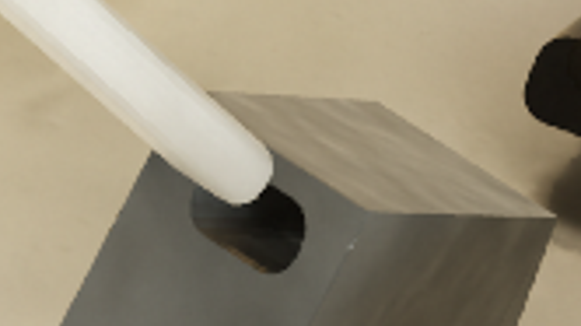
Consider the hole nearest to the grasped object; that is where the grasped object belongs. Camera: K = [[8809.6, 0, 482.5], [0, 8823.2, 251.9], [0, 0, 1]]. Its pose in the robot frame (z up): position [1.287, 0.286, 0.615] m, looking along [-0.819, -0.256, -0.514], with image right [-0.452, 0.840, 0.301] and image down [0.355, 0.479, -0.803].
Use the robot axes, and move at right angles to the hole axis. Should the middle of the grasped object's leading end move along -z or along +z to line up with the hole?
-z
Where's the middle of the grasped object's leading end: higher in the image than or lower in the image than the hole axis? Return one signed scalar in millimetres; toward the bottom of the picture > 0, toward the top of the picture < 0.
-6.1
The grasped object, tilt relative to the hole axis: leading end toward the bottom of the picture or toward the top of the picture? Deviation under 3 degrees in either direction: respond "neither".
down
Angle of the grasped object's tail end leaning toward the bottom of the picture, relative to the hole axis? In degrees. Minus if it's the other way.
-20
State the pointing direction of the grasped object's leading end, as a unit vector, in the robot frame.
[-0.75, 0.28, -0.60]
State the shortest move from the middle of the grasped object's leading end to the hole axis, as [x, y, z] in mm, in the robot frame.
[2.2, 3.0, -4.9]
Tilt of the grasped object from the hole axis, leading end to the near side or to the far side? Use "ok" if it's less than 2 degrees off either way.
ok
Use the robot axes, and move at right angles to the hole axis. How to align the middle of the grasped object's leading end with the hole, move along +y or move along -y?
+y
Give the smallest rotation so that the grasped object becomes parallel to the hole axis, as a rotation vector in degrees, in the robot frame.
[-1, 17, 10]
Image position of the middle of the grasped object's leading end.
(230, 166)
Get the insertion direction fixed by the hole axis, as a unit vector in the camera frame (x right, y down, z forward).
[0.42, 0.01, 0.91]
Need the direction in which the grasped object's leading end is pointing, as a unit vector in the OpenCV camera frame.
[0.40, 0.34, 0.85]
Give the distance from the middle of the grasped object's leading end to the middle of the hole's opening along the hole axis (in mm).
4.8 mm
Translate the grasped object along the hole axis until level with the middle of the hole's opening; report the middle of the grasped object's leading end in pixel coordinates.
(247, 166)
